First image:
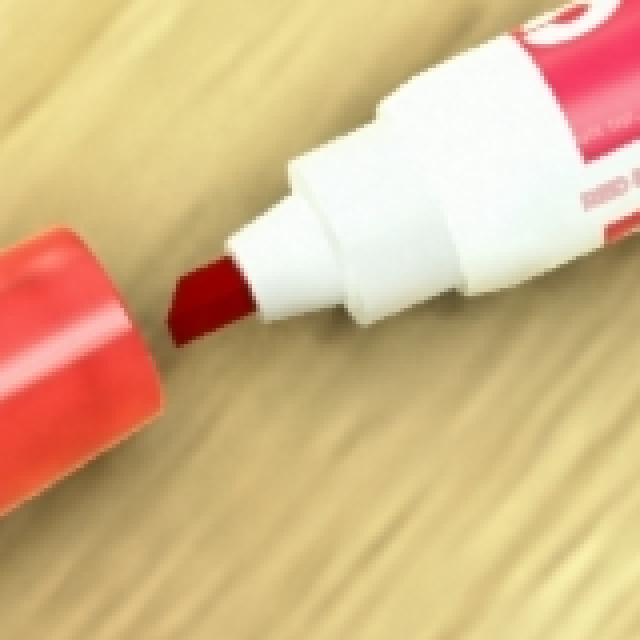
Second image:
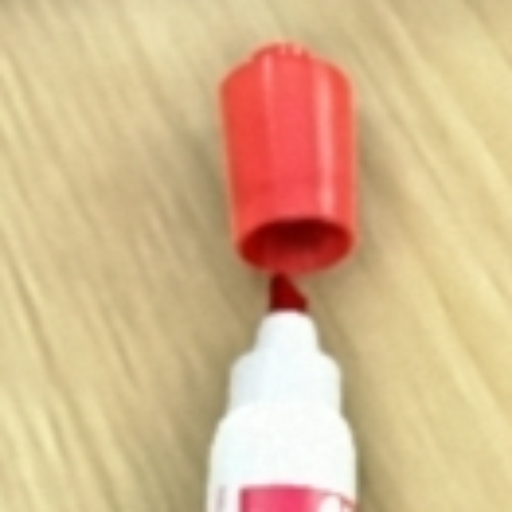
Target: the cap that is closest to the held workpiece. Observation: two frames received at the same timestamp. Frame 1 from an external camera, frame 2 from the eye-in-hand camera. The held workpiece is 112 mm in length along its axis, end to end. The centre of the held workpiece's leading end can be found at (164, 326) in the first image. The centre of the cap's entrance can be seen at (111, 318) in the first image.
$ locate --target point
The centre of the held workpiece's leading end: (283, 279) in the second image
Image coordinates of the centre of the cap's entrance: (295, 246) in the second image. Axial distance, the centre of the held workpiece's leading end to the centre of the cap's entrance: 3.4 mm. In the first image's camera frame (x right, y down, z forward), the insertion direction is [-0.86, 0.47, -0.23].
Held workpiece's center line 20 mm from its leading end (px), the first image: (420, 209)
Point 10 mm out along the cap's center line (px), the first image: (235, 251)
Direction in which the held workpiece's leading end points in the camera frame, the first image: [-0.90, 0.41, -0.17]
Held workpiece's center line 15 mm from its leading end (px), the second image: (279, 386)
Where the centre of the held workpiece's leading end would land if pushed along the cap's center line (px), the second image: (281, 256)
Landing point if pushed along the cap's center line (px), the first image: (123, 349)

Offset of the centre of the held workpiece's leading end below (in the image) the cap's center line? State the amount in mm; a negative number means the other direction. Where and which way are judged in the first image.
2.3

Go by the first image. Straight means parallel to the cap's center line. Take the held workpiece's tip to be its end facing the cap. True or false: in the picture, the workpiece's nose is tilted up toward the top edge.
True

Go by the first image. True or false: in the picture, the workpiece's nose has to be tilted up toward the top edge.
False

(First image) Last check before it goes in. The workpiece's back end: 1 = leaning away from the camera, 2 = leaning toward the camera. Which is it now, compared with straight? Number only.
2

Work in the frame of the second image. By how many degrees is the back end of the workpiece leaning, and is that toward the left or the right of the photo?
4.6°, toward the left.
